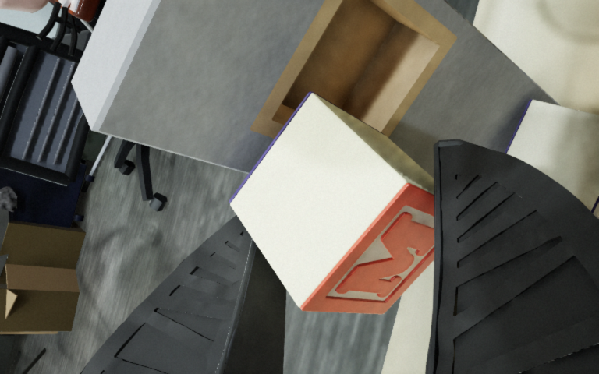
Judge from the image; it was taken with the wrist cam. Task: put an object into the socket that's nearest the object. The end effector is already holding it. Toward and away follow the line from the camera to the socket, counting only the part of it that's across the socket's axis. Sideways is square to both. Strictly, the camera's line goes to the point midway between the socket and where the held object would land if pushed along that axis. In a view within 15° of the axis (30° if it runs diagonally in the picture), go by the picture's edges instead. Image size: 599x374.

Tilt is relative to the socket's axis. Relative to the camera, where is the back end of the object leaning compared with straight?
Away from the camera
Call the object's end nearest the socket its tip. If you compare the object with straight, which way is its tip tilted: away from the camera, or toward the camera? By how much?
Toward the camera, 4 degrees
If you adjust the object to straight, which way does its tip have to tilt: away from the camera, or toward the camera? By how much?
Away from the camera, 4 degrees
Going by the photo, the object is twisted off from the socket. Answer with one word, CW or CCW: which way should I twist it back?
CCW
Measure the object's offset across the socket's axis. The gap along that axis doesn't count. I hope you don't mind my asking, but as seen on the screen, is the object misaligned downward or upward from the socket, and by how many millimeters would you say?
Downward, 22 mm
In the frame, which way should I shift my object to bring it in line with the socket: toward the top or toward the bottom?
top
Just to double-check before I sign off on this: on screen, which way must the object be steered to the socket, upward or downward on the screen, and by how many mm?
Upward, 22 mm
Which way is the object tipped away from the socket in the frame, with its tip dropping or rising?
rising
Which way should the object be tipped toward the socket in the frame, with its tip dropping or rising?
dropping
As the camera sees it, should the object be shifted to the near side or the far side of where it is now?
the far side
